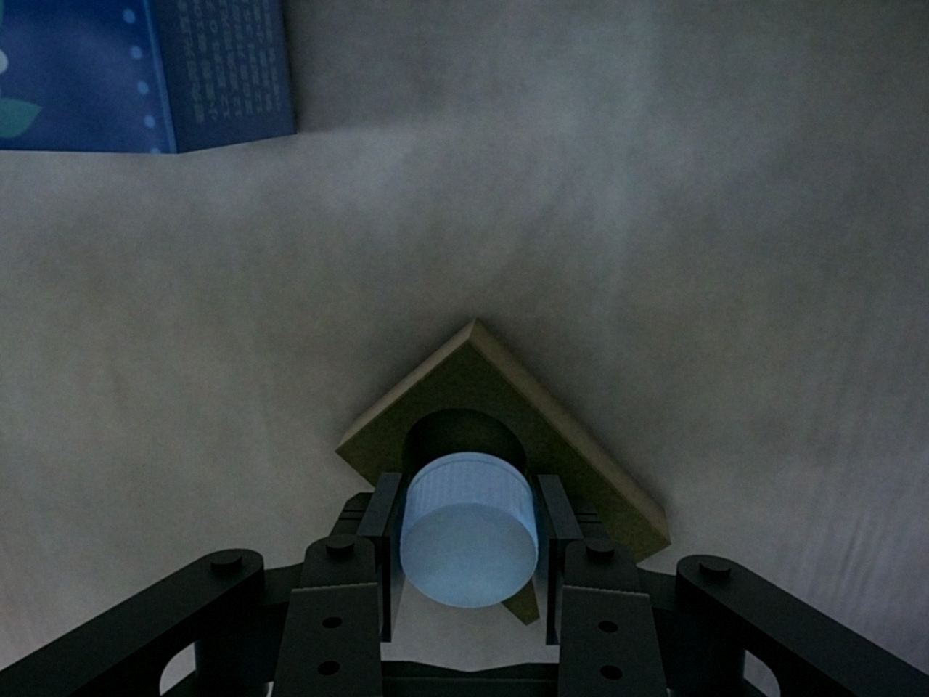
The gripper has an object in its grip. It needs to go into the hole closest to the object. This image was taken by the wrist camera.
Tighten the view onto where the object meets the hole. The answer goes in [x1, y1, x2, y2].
[380, 330, 660, 610]
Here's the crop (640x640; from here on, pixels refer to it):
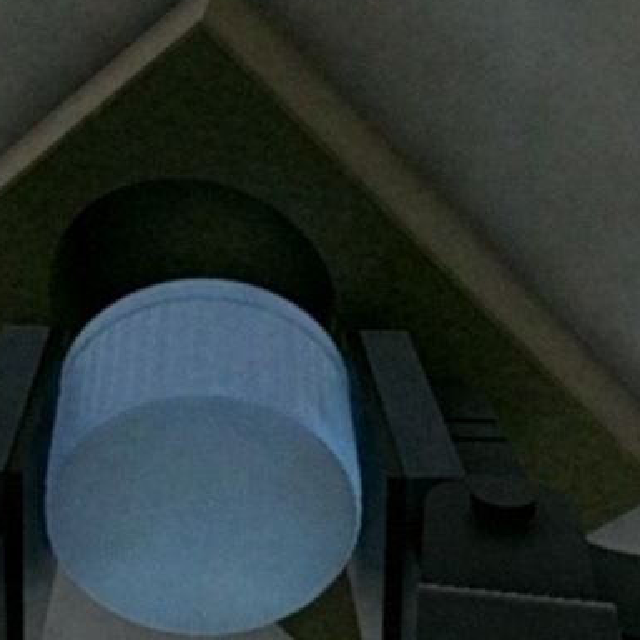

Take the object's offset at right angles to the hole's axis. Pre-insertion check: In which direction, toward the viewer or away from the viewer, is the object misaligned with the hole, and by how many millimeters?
Away from the viewer, 3 mm

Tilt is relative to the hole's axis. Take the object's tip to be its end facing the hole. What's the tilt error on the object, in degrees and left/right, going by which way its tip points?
8° left

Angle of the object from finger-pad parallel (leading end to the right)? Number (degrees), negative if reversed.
0

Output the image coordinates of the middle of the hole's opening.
(190, 305)

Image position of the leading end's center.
(203, 400)

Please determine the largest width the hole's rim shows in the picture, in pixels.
292 px

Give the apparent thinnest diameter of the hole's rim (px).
239 px

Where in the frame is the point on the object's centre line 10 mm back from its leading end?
(203, 465)

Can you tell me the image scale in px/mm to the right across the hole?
9.0

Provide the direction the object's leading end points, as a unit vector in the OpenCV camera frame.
[0.01, -0.41, 0.91]

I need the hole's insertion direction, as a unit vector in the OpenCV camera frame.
[0.16, -0.41, 0.90]

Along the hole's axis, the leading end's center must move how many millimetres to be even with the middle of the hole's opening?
12 mm

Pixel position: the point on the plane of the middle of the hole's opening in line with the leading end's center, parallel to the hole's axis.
(220, 332)

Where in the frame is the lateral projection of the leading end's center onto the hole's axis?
(171, 371)

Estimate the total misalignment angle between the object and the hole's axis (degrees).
8°
